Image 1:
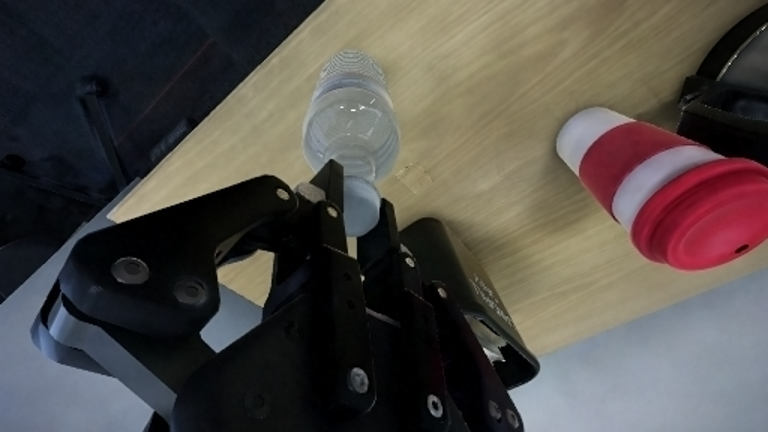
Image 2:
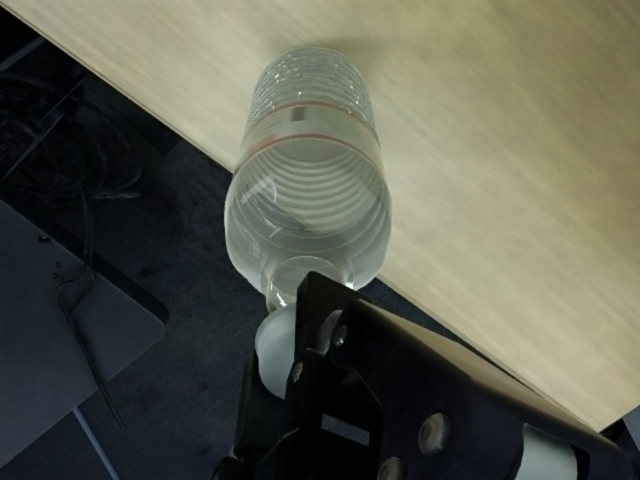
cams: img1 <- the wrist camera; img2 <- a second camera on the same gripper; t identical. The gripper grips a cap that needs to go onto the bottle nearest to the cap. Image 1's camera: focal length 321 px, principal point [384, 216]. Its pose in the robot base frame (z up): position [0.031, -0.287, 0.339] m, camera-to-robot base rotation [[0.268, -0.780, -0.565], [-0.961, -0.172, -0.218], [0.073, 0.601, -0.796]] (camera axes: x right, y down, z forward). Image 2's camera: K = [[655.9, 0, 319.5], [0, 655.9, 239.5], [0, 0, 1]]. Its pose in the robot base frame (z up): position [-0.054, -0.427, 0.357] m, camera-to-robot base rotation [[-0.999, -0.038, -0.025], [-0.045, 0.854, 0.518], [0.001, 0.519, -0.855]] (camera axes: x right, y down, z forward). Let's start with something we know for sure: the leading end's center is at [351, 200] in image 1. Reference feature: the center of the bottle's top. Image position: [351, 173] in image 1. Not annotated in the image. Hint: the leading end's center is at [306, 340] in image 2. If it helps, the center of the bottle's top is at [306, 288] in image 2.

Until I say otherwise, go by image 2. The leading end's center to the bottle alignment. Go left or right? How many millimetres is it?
0 mm
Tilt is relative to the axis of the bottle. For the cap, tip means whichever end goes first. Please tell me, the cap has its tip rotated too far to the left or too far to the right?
Too far to the left.
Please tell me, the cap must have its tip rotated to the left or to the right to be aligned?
To the right.
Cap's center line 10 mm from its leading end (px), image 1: [350, 214]
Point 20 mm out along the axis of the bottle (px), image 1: [351, 193]
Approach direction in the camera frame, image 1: [-0.07, -0.60, 0.80]
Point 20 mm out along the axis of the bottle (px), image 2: [305, 328]
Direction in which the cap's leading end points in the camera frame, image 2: [-0.07, -0.54, 0.84]
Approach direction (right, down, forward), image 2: [0.00, -0.52, 0.86]
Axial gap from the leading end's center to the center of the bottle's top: 26 mm
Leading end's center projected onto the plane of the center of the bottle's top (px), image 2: [307, 288]
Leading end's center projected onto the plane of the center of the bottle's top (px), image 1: [351, 173]
